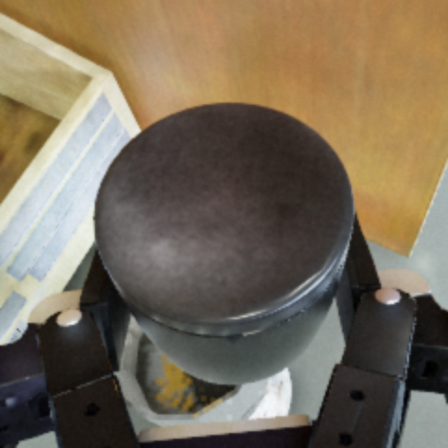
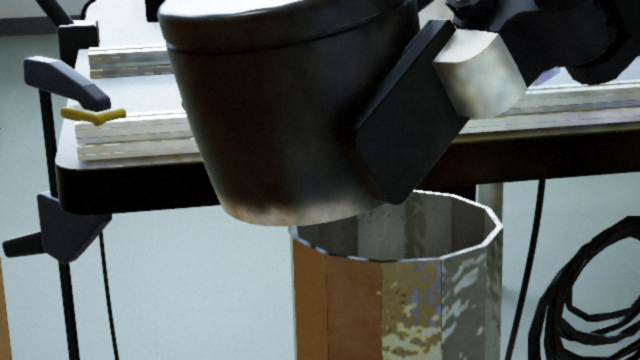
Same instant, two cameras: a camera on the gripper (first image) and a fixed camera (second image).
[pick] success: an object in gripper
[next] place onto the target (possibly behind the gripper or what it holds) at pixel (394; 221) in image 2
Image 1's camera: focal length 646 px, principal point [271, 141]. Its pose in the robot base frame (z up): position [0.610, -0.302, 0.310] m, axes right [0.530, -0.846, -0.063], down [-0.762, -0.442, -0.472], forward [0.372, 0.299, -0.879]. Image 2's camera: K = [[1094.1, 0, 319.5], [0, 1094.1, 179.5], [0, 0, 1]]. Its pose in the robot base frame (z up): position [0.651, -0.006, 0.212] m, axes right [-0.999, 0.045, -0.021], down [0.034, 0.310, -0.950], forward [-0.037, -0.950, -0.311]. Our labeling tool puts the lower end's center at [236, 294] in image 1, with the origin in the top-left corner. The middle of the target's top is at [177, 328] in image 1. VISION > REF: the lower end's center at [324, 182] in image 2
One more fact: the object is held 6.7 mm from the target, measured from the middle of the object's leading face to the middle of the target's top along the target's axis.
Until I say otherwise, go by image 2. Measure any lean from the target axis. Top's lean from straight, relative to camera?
4° toward the camera.
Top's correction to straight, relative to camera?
4° away from the camera.
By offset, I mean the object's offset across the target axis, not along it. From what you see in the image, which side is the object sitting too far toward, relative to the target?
The left
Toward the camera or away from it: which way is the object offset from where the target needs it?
Away
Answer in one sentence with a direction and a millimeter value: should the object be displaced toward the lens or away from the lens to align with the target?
It should be displaced 9.6 mm toward the lens.
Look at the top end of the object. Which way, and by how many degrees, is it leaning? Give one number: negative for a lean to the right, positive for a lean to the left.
+10°
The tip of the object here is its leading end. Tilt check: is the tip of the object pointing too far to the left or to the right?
right
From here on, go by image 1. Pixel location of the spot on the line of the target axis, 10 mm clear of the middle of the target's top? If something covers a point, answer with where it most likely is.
[170, 320]
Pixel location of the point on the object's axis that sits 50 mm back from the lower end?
[222, 195]
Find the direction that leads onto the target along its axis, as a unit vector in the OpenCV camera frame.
[0.06, 0.47, 0.88]
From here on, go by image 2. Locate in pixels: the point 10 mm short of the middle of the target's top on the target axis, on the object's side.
[394, 181]
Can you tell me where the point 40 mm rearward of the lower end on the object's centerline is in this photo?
[290, 23]
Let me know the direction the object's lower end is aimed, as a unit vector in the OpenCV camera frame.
[0.19, 0.91, 0.37]
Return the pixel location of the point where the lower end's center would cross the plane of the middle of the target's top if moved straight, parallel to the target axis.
[324, 208]
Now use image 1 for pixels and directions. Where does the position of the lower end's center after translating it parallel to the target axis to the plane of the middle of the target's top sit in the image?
[238, 300]
